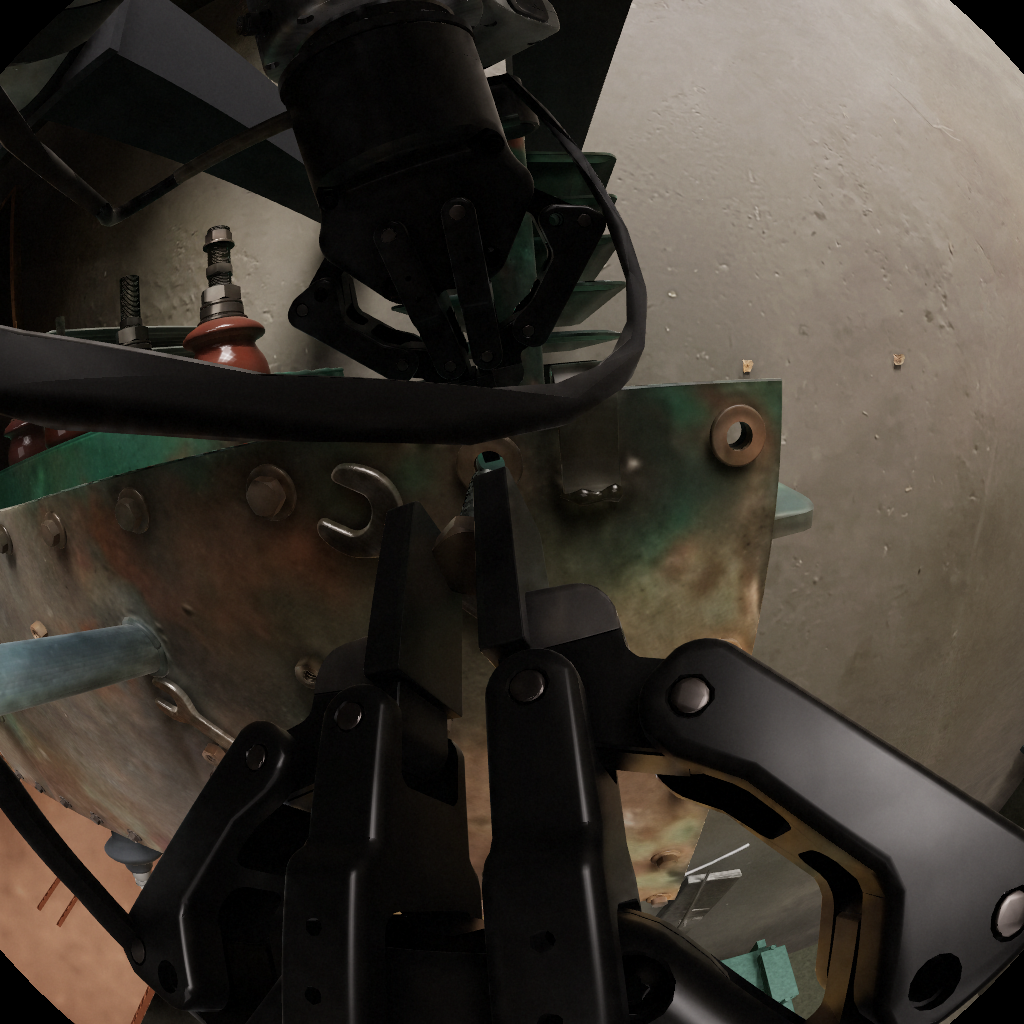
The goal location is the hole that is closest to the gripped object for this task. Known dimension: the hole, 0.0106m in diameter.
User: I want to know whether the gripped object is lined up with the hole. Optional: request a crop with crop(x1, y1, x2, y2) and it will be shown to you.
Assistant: crop(420, 400, 550, 530)
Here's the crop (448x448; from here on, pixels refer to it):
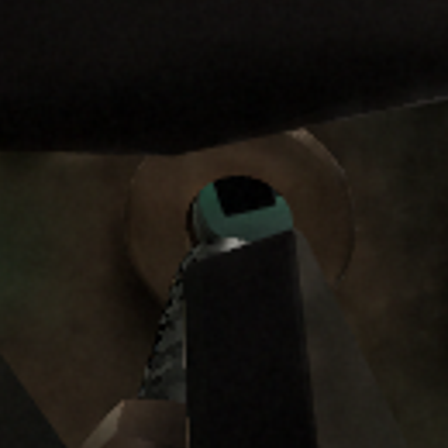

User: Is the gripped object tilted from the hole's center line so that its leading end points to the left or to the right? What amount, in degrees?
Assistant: Can't tell exactly from this view: probably between 22 degrees left and 11 degrees right. I'd look again from closer, or from another side.

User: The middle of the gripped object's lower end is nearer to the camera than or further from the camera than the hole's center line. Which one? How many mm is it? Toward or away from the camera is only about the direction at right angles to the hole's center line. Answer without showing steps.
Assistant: nearer, 4.1 mm

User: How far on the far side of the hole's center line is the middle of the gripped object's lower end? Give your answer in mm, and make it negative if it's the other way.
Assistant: -4.1

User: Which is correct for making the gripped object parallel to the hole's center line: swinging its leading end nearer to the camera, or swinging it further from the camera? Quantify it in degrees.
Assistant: Can't tell exactly from this view: probably between 6 degrees nearer and 26 degrees further. A closer look or another angle would help.
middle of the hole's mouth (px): (238, 228)
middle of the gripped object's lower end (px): (228, 287)
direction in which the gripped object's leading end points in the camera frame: [0.02, -0.39, 0.92]
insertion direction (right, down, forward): [0.02, -0.37, 0.93]
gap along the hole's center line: 31.4 mm
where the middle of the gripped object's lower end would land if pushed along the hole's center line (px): (252, 191)
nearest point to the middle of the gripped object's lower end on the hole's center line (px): (212, 331)
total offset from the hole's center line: 4.1 mm
